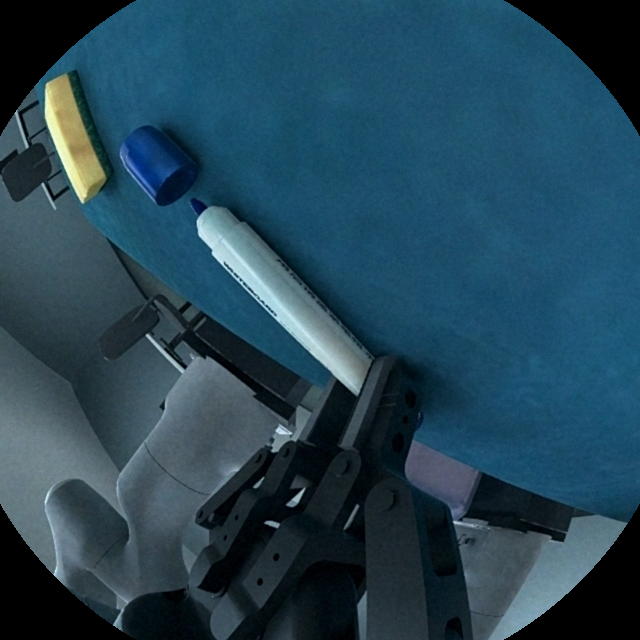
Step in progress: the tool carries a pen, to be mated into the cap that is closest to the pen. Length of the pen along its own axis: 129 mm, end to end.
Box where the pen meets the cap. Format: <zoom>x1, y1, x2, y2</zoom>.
<zoom>160, 160, 260, 260</zoom>
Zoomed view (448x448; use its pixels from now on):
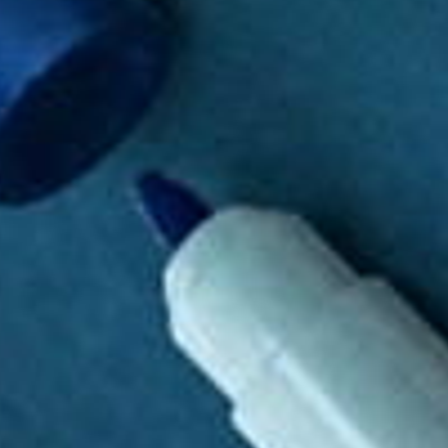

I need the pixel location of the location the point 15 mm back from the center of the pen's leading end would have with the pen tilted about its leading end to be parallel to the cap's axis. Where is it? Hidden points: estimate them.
[262, 305]

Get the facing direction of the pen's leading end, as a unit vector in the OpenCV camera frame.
[-0.67, -0.69, -0.26]

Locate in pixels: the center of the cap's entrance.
[81, 116]

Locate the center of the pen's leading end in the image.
[142, 179]

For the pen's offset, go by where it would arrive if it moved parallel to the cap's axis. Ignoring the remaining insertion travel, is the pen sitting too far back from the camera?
Yes.

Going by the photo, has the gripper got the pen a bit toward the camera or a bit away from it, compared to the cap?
A bit away from the camera, 2.3 mm.

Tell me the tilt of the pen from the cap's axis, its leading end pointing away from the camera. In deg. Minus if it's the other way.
1

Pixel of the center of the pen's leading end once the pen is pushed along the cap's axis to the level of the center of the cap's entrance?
[91, 124]

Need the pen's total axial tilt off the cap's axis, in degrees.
1
